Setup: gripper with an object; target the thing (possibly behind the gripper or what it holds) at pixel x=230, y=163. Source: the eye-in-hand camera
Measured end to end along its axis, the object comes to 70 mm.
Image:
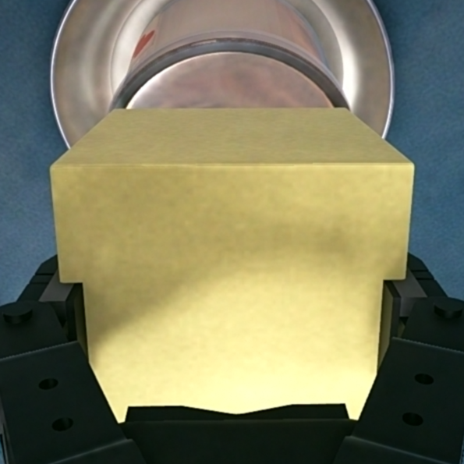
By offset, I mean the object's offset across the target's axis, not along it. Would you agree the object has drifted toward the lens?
No
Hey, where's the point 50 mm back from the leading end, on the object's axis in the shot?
(232, 288)
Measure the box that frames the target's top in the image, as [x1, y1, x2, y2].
[101, 38, 359, 262]
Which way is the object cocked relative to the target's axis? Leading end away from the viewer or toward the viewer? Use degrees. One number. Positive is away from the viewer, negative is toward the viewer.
18
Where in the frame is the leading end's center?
(230, 220)
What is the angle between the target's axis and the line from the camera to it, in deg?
31°
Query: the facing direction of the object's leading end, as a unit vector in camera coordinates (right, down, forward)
[-0.02, -0.29, 0.96]
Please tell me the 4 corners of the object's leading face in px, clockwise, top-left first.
(112, 108), (347, 107), (336, 320), (125, 322)
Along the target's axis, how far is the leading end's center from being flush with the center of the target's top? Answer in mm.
16.4 mm
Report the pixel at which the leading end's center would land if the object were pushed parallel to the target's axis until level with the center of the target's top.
(230, 191)
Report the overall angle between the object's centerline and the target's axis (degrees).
18°
